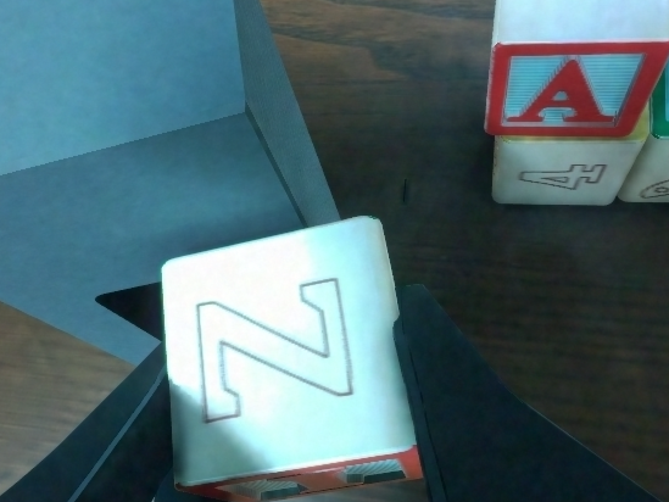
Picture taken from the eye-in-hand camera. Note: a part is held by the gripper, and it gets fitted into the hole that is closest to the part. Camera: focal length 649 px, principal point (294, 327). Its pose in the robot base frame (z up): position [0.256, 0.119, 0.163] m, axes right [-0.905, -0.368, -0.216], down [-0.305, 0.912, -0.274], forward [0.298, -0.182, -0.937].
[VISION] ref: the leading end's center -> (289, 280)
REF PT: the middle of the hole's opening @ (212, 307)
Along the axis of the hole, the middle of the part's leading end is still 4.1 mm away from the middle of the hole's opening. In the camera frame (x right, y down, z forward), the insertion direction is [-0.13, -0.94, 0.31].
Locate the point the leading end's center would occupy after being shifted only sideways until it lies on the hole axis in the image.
(214, 329)
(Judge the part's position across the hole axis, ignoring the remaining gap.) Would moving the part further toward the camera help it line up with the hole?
No
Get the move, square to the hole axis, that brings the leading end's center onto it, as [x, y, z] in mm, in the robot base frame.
[15.0, 8.5, -15.2]
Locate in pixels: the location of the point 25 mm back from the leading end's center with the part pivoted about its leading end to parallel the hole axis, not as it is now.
(312, 447)
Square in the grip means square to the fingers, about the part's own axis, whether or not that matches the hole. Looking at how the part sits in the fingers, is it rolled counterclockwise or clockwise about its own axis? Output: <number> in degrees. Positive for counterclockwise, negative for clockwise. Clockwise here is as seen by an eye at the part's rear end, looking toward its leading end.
0
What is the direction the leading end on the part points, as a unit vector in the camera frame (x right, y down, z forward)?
[-0.12, -0.93, 0.35]
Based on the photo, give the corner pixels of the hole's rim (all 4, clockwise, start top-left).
(88, 297), (274, 257), (314, 315), (167, 344)
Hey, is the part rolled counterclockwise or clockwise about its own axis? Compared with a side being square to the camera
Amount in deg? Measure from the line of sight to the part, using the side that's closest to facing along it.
Counterclockwise, 10°
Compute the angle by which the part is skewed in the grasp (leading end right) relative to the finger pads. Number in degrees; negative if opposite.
0
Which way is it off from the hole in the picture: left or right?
Right
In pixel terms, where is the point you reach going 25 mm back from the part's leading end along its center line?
(312, 445)
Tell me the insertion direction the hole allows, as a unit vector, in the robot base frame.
[0.49, -0.87, 0.00]
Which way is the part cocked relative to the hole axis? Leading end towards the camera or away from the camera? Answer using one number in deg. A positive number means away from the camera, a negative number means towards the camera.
3
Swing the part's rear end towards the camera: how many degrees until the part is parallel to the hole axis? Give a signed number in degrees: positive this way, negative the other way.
-3
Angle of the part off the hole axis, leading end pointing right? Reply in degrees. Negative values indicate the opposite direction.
0
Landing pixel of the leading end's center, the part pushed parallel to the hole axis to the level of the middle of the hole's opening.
(286, 255)
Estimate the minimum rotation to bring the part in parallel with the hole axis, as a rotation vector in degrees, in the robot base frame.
[-2, -1, 0]
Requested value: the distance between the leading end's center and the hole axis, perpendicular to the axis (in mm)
22.9 mm
